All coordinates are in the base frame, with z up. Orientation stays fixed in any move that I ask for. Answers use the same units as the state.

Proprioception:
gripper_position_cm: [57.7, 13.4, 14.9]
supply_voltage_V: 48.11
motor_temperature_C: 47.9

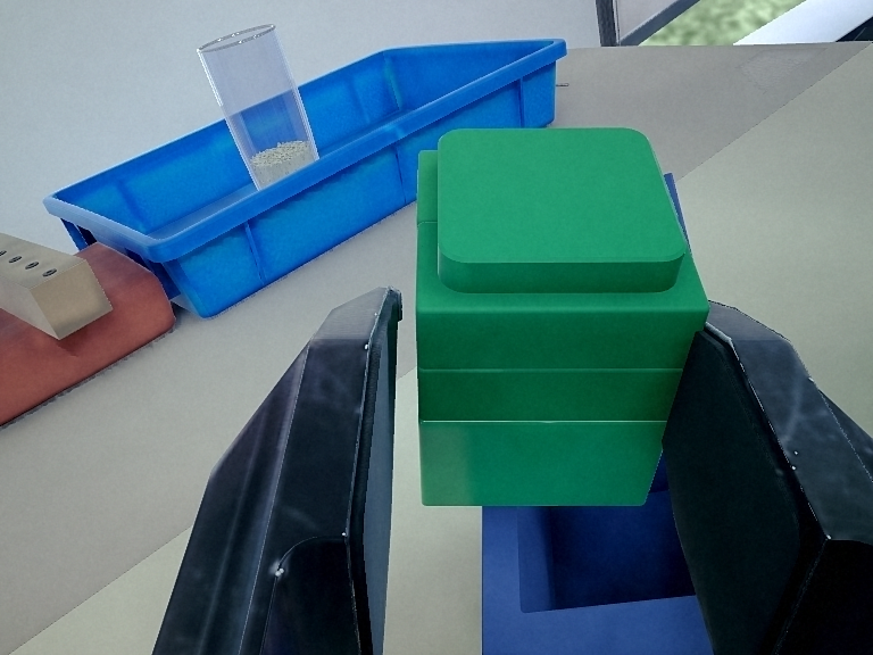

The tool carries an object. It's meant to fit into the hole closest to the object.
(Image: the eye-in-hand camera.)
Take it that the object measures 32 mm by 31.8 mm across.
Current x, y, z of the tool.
[57.7, 13.4, 14.9]
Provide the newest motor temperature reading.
47.9 C
